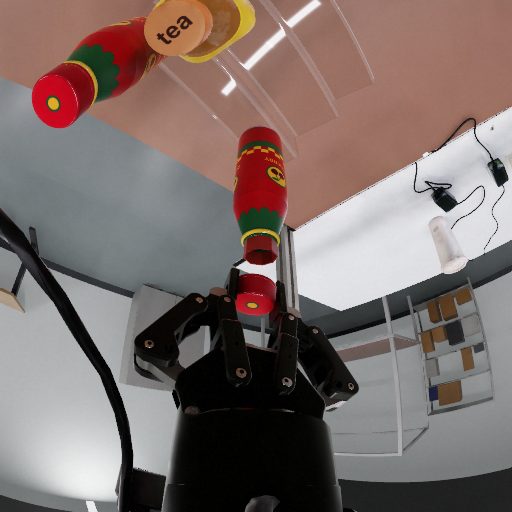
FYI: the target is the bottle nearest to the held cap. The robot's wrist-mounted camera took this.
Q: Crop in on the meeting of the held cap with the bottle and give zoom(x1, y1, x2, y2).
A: zoom(200, 240, 300, 340)
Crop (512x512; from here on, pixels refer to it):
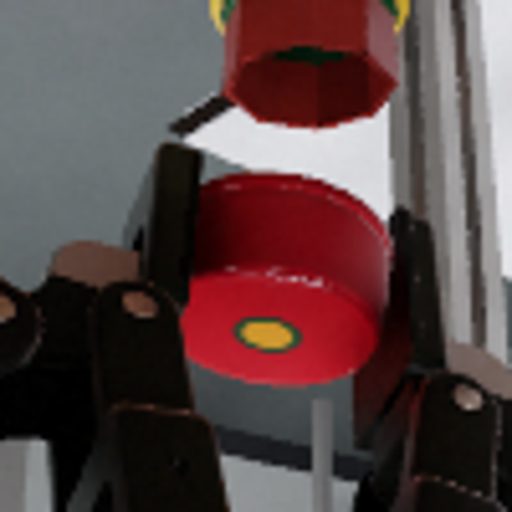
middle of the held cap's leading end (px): (281, 235)
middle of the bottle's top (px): (309, 88)
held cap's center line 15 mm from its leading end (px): (270, 313)
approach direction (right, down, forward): [0.01, -0.85, 0.52]
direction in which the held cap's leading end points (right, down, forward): [0.11, -0.74, 0.66]
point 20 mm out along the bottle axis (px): (309, 192)
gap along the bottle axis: 28 mm
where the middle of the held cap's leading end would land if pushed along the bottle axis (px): (282, 88)
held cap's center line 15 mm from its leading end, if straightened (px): (280, 321)
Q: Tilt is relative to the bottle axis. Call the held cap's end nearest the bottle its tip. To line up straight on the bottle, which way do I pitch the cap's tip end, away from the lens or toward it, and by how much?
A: Toward the lens, 10°
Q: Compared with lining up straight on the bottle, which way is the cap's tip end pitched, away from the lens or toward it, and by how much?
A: Away from the lens, 10°
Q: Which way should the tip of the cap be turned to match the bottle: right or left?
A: Left
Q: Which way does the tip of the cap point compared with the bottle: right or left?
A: Right
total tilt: 12°
